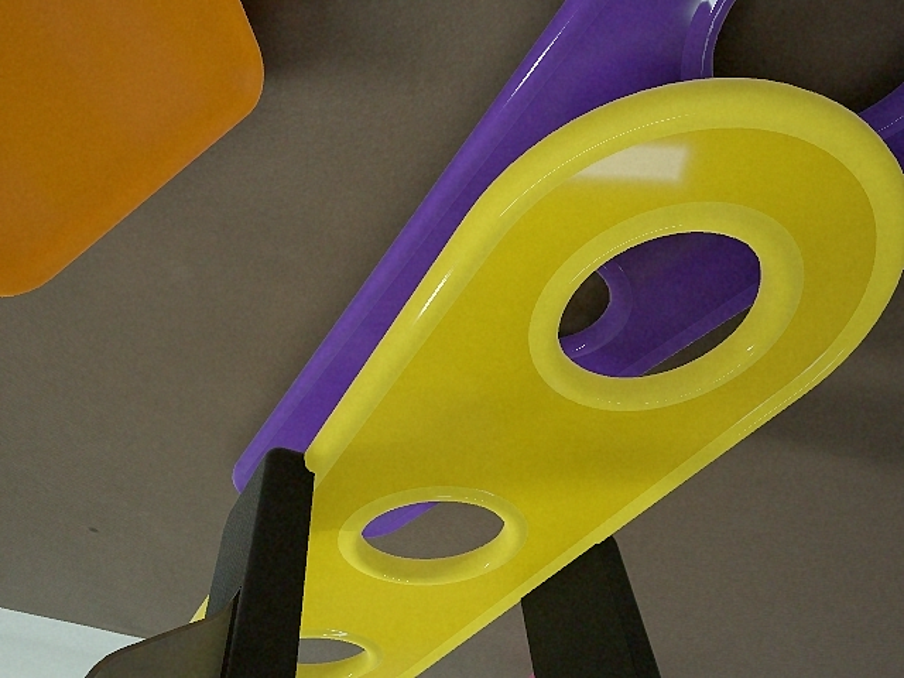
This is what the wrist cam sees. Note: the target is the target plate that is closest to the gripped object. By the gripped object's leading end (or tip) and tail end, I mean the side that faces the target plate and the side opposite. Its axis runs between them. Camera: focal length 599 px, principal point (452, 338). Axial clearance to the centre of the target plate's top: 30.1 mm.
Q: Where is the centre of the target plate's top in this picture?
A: (458, 378)
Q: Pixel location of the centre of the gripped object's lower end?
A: (433, 521)
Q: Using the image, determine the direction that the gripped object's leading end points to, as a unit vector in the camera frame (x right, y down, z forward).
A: [-0.08, -0.67, 0.73]
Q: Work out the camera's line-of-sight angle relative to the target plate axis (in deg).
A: 53
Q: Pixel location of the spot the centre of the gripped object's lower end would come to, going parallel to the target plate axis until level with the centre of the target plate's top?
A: (457, 376)
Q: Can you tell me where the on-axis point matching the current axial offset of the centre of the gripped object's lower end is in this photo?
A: (434, 522)
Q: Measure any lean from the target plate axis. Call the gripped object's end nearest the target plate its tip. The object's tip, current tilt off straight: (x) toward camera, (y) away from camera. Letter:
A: y
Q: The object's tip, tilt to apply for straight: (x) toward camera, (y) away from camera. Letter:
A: x
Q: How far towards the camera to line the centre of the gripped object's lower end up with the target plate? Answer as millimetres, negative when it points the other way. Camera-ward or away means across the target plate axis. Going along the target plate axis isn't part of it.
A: -0.6
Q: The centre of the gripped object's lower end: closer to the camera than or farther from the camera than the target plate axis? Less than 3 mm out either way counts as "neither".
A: neither
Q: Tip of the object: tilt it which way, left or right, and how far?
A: 12° to the right
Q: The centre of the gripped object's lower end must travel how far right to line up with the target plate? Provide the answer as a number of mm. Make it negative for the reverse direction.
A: +0.3
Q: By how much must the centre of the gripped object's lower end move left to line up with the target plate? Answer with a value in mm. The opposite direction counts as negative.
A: -0.3
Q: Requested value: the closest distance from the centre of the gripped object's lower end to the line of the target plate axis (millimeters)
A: 0.7
